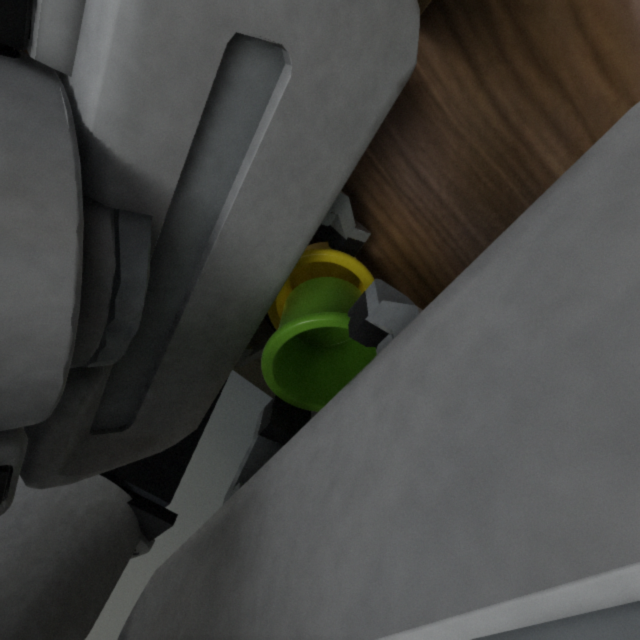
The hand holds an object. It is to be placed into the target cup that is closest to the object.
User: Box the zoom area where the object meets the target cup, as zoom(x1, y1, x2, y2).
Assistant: zoom(260, 230, 440, 410)
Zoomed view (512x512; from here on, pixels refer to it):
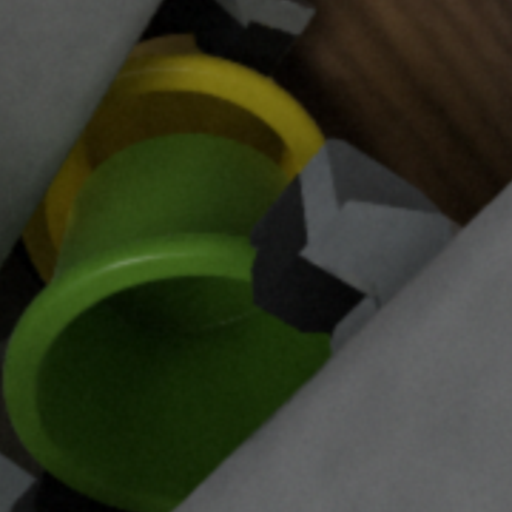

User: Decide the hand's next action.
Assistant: Swing the object's back end 4° left and 7° toward the camera, pivoting on its leading end. Shift the object 2.0 mm left. Then guide it straight in.

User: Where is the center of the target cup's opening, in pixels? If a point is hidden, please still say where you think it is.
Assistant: (176, 217)

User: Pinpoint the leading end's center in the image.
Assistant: (187, 237)

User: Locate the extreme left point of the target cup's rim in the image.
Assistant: (45, 206)

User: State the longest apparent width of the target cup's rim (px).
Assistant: 263 px

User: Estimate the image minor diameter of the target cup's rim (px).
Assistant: 234 px

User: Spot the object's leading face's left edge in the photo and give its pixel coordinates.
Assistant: (66, 232)

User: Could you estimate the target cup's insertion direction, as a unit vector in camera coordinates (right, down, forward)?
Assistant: [0.05, -0.49, 0.87]

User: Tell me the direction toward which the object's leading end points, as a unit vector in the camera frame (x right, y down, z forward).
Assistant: [-0.01, -0.60, 0.80]

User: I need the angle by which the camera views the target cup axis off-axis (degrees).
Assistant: 27°

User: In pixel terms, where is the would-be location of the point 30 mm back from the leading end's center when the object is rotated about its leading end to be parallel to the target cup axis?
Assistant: (179, 341)

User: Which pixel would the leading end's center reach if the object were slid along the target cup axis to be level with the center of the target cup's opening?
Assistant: (188, 223)

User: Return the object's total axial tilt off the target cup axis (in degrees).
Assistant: 8°
